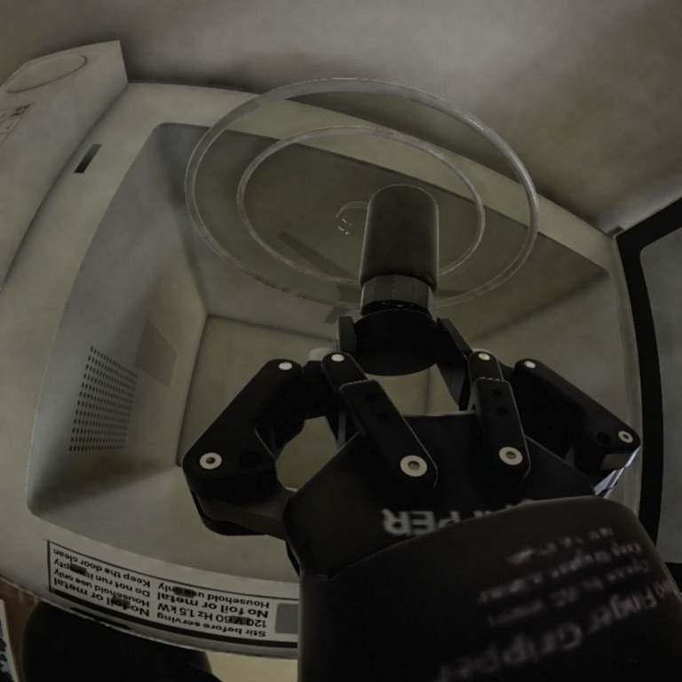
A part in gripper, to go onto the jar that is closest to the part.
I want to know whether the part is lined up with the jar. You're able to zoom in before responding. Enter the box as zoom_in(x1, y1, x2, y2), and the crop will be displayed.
zoom_in(330, 280, 480, 430)
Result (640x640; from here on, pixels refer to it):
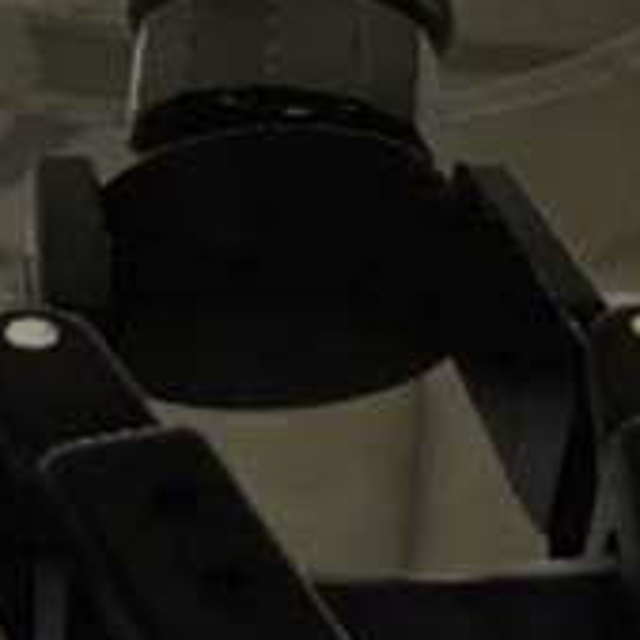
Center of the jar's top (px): (279, 152)
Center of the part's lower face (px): (269, 213)
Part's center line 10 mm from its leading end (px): (275, 292)
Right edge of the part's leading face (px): (452, 204)
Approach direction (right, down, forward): [0.13, -0.94, 0.31]
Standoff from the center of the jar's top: 9.2 mm
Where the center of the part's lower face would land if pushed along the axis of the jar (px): (275, 139)
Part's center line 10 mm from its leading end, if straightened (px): (261, 295)

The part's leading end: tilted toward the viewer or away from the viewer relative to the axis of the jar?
Away

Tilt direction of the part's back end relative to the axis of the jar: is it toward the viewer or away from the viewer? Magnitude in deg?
6 degrees toward

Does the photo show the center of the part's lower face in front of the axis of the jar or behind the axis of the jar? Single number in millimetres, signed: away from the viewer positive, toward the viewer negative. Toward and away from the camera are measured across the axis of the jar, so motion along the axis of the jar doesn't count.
-3.9

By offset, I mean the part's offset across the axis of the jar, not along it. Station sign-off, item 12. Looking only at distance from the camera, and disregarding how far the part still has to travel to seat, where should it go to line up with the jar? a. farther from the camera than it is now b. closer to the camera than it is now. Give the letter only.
a
